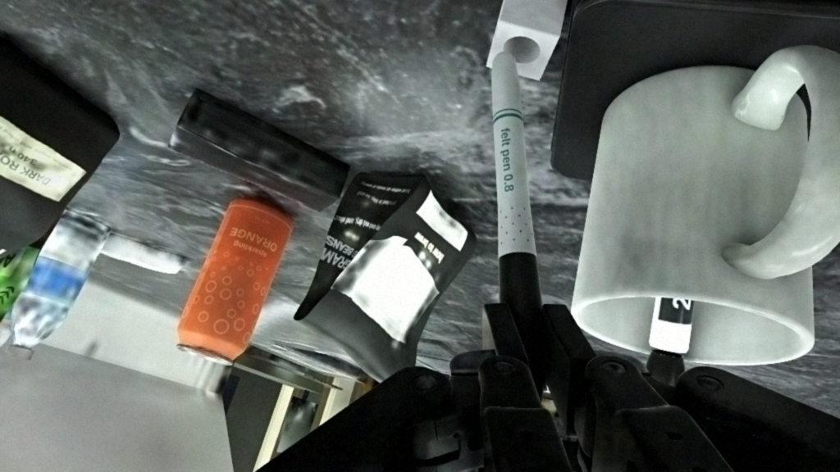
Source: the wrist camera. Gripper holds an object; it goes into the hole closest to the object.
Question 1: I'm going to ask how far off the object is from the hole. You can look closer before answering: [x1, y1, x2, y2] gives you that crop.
[430, 30, 570, 170]
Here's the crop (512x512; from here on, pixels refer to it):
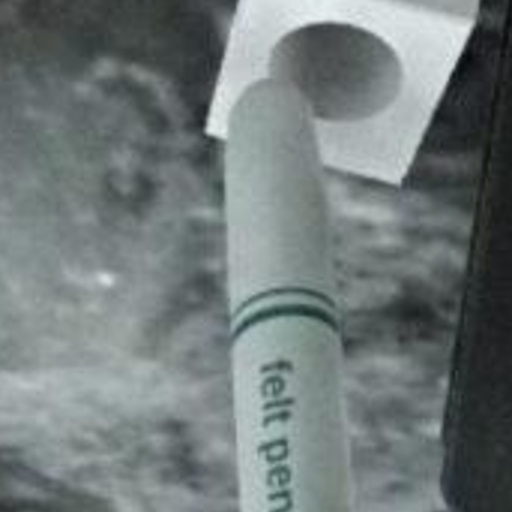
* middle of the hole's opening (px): [334, 73]
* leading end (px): [268, 94]
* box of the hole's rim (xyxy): [267, 22, 403, 121]
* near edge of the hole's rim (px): [347, 24]
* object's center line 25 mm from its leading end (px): [282, 282]
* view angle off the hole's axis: 48°
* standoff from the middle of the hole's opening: 5.3 mm
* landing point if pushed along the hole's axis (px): [277, 57]

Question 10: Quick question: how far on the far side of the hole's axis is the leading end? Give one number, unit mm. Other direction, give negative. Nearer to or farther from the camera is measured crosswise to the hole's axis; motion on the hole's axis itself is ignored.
-0.6

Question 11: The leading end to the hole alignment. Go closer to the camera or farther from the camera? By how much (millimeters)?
0.6 mm farther

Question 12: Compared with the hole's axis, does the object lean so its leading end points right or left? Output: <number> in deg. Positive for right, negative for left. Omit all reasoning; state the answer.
-14
